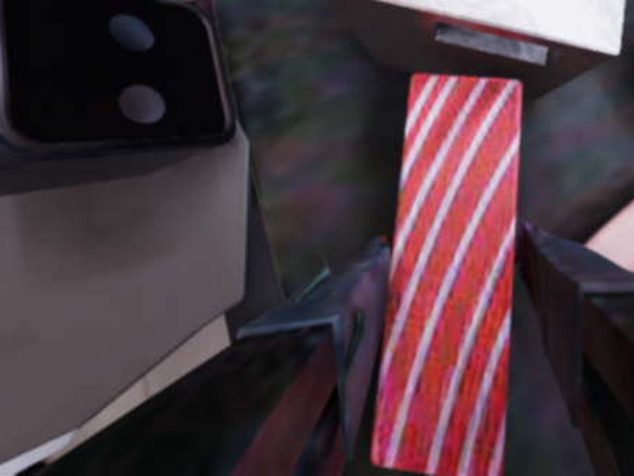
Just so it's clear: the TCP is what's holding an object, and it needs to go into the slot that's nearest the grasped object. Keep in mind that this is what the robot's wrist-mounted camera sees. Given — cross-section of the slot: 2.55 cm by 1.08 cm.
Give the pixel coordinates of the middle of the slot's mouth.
[494, 45]

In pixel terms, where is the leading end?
[467, 78]

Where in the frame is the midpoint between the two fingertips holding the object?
[453, 236]

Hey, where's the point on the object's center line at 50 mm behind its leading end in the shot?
[449, 314]

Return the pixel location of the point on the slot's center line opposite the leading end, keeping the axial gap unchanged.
[489, 69]

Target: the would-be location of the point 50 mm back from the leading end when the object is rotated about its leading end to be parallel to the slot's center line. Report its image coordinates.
[414, 321]

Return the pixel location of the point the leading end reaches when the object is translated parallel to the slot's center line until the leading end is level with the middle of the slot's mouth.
[472, 58]

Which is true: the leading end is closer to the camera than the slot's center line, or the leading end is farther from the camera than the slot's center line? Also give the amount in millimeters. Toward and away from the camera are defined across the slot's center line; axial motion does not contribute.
farther, 12 mm

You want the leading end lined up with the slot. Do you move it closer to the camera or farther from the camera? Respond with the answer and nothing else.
closer

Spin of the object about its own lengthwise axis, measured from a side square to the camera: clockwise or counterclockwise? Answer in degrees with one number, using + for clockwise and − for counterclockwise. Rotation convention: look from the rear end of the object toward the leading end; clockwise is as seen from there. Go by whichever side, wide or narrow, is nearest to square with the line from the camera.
-5

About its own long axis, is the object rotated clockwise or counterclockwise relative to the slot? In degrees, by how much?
counterclockwise, 7°

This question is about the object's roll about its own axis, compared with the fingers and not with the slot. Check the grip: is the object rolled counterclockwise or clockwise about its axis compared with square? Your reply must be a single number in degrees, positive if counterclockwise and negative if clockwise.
6

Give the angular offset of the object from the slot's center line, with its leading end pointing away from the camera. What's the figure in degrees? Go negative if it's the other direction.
-5

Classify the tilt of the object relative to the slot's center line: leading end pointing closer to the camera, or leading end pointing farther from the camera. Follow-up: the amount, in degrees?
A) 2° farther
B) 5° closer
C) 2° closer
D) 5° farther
B

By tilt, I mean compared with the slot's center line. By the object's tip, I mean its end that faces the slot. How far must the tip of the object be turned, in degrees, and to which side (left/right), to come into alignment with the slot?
8 degrees, right
